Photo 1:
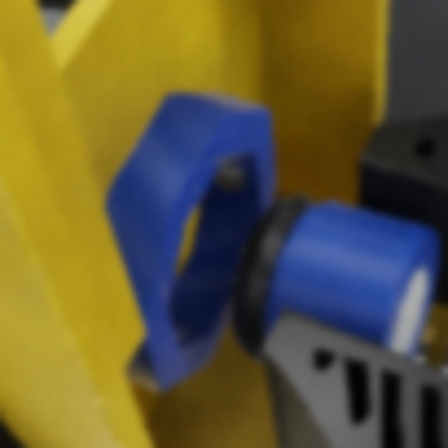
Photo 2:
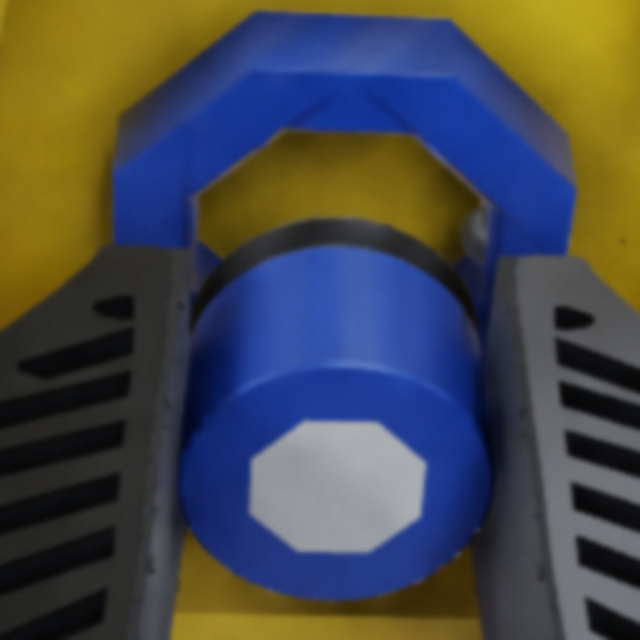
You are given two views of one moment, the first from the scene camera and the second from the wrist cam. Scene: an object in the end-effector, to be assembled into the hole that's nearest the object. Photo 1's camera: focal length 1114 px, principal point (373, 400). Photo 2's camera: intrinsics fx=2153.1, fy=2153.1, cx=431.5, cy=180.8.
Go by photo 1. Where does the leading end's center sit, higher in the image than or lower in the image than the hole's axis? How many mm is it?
lower, 0.7 mm
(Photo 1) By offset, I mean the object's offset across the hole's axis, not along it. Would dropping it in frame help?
No
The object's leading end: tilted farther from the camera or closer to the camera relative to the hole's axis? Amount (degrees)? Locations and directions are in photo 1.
farther, 4°
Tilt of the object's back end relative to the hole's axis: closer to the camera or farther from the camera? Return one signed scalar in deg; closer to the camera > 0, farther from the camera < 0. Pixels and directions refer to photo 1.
4
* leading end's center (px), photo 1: (264, 273)
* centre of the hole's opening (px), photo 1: (216, 251)
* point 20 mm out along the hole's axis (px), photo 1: (364, 300)
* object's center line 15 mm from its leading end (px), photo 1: (375, 306)
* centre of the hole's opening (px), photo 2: (339, 258)
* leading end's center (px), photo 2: (332, 318)
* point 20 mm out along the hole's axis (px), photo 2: (344, 437)
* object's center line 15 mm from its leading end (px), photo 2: (335, 445)
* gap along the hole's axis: 6.8 mm
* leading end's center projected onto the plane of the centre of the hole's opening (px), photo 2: (331, 261)
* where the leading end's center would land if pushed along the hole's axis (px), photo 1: (214, 257)
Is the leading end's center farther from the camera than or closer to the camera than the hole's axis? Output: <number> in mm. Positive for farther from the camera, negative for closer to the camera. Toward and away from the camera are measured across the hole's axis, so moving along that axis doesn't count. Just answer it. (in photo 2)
0.3
